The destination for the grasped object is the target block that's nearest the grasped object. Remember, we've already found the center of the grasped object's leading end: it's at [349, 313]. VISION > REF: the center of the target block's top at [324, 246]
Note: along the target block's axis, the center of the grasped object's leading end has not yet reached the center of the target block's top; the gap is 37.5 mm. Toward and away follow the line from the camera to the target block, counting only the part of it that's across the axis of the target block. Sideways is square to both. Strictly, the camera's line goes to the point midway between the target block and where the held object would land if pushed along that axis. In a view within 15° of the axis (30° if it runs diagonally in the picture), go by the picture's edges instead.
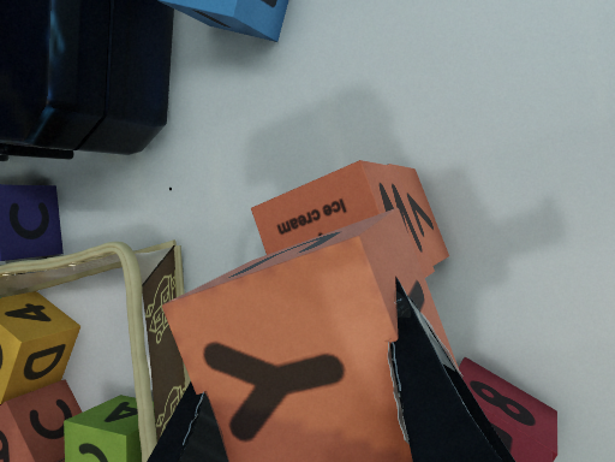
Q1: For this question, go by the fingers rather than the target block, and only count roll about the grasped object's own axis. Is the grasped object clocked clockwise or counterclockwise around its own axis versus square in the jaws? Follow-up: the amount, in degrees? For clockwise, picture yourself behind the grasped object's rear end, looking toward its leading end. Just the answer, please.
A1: 0.3 degrees clockwise
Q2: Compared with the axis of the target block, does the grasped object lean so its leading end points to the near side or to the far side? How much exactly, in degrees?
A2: 3.4 degrees to the far side
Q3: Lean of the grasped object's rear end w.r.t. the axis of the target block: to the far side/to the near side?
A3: near side
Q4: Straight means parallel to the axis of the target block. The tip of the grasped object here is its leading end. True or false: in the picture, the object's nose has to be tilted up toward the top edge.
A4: False
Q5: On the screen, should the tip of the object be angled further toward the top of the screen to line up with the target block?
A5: No
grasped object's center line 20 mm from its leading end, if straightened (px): [324, 327]
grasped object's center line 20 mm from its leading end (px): [331, 335]
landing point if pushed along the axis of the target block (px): [385, 292]
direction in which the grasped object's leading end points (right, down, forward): [0.31, -0.15, 0.94]
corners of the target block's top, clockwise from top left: [249, 207], [360, 158], [408, 289], [290, 327]
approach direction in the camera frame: [0.41, -0.06, 0.91]
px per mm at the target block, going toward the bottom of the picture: 2.7
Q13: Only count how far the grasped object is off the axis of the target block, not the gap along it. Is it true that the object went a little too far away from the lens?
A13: No
